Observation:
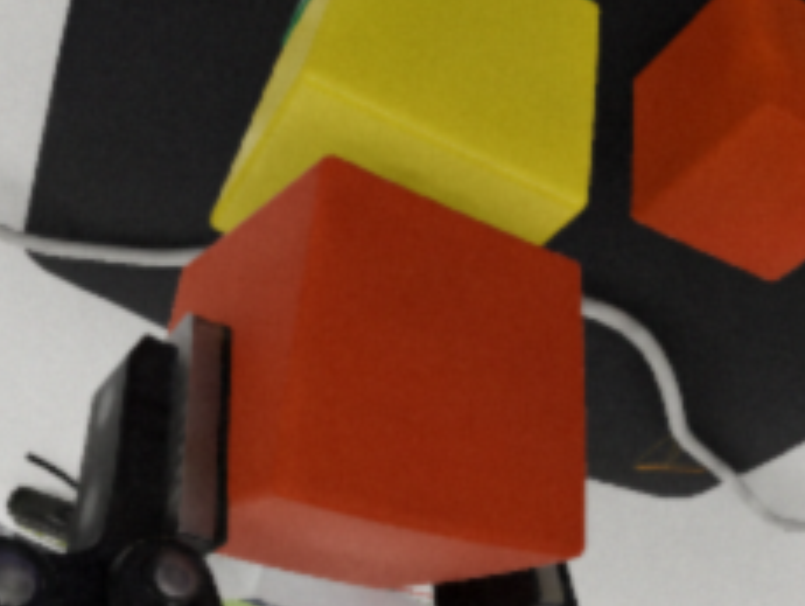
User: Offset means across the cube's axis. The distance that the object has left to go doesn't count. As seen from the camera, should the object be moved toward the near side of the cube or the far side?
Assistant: near
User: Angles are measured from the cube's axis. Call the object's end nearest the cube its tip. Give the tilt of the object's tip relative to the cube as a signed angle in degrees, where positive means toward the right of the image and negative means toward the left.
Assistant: -8°
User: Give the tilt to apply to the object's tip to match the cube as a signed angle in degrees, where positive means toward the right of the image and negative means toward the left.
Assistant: +8°
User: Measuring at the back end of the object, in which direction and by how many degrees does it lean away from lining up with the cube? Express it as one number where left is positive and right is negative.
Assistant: -8°
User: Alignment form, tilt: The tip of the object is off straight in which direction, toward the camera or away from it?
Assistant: The tip is off straight by 4° toward the camera.
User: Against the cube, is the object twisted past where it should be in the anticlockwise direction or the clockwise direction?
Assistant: clockwise
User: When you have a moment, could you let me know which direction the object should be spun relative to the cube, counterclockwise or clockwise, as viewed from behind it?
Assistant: Counterclockwise
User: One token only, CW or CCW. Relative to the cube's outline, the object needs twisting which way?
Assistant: CCW
